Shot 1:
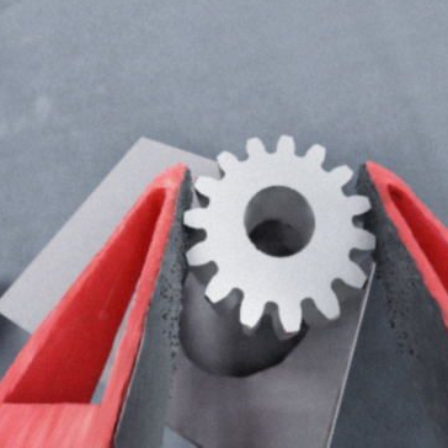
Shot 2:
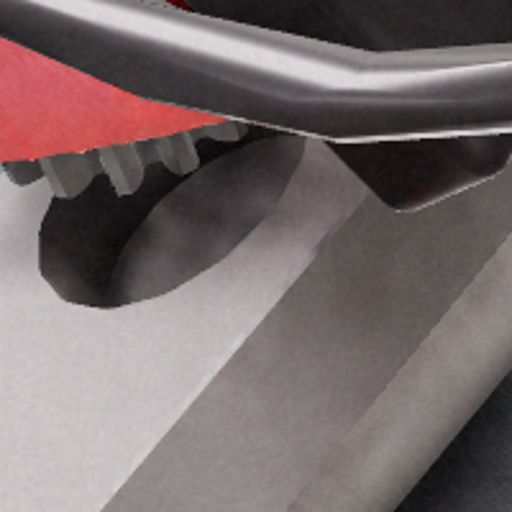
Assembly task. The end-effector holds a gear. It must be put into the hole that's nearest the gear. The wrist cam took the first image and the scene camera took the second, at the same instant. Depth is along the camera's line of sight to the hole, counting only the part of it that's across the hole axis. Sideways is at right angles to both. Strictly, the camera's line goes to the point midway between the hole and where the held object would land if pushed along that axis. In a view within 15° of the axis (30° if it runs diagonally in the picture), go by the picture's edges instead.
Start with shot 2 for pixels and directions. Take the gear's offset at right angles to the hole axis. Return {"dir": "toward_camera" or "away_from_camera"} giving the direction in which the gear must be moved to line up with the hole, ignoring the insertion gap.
{"dir": "toward_camera"}
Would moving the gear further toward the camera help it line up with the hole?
Yes
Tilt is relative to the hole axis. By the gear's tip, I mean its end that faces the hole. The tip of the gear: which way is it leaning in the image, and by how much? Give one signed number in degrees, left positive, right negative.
14°
